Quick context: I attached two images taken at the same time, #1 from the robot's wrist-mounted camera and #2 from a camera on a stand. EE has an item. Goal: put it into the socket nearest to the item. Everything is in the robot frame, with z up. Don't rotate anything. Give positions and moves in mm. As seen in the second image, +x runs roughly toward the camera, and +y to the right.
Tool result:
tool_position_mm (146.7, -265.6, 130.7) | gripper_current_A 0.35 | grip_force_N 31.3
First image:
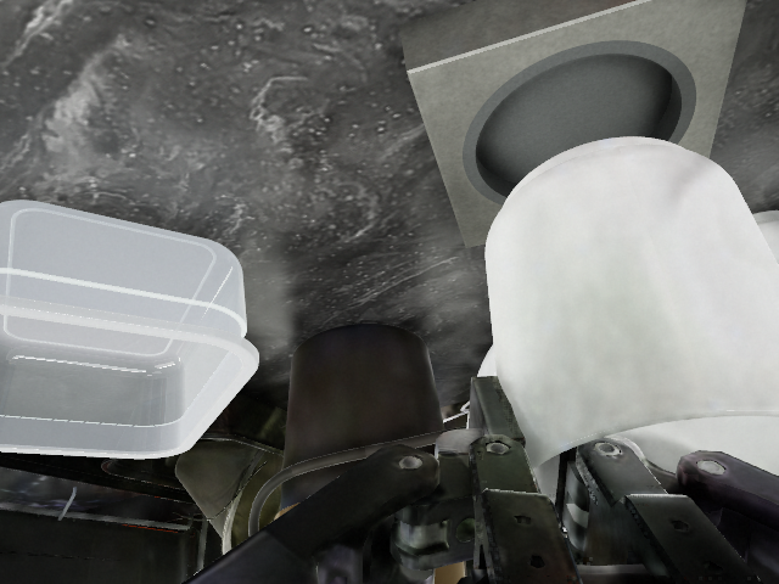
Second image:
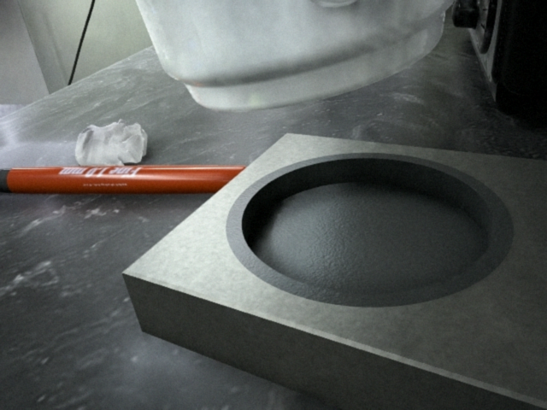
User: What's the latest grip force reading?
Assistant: 31.3 N
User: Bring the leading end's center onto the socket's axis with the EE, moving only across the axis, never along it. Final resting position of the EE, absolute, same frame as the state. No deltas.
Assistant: (148.7, -252.5, 130.7)
